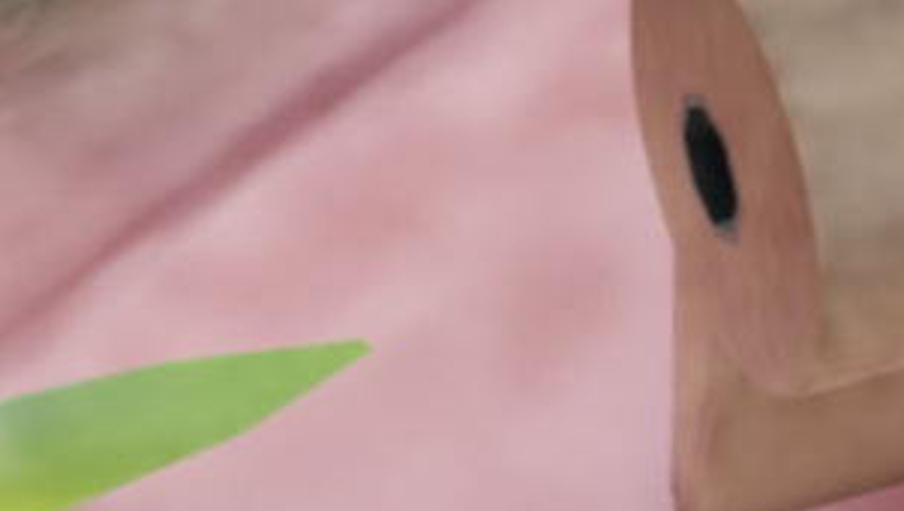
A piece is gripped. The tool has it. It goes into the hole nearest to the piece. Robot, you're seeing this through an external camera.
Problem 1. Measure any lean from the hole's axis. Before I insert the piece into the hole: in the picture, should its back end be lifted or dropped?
Lifted
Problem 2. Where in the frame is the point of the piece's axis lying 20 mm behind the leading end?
[142, 417]
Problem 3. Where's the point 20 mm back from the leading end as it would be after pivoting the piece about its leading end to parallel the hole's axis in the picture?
[139, 409]
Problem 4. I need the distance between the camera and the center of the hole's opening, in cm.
10.4 cm
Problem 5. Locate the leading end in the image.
[372, 344]
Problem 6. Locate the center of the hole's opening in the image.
[709, 168]
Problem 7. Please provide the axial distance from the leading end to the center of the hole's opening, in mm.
33.6
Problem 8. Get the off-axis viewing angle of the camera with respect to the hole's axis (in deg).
73.0
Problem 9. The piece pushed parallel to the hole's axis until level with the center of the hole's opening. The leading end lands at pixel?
[759, 236]
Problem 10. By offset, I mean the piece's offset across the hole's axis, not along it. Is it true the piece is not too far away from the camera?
Yes
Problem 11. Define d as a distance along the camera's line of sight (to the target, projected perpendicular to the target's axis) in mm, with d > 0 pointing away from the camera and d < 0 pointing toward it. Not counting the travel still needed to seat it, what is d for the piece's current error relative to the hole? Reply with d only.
-8.0
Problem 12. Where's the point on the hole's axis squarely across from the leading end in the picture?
[354, 267]
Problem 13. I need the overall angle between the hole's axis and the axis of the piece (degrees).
2.1
